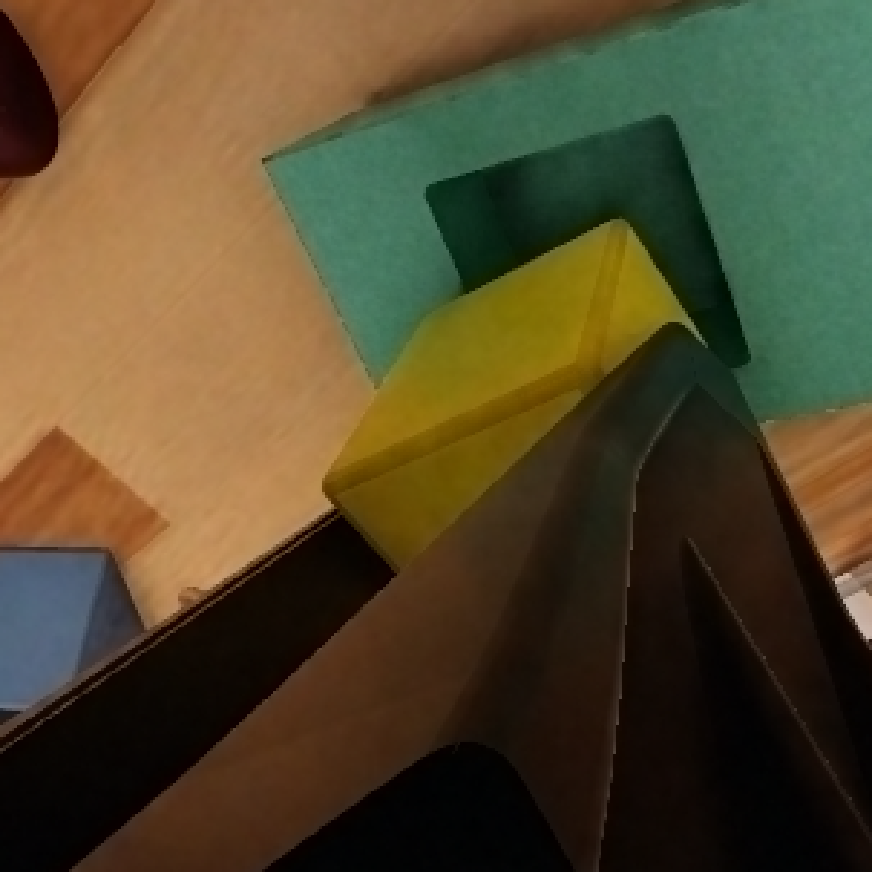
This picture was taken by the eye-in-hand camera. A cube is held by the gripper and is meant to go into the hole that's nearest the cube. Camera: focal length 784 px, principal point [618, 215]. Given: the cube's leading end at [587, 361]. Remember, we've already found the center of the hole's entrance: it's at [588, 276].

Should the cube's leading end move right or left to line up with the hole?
left
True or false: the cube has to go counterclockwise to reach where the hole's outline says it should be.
False.
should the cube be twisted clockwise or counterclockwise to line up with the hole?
clockwise
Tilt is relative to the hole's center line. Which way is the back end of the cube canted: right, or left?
It's canted right.
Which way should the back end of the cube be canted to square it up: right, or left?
It should be canted left.
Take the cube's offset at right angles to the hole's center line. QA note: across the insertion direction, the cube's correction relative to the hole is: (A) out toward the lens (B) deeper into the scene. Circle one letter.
A
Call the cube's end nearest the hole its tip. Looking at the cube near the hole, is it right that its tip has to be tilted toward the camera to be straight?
No
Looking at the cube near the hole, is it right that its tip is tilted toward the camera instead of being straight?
Yes
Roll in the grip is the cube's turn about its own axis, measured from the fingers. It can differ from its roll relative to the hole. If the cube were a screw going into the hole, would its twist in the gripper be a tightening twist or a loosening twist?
It would be a tightening twist of 3 degrees.
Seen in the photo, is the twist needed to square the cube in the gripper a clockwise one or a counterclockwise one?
It's a counterclockwise twist.
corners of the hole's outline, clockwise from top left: [420, 187], [671, 110], [754, 364], [520, 413]
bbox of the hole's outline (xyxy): [420, 110, 754, 413]
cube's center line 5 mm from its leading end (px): [580, 386]
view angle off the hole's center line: 28°
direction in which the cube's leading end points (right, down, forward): [0.10, -0.41, 0.90]
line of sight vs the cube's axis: 36°
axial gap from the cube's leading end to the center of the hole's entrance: 2.0 mm
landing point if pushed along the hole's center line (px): [590, 352]
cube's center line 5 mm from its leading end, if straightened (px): [578, 384]
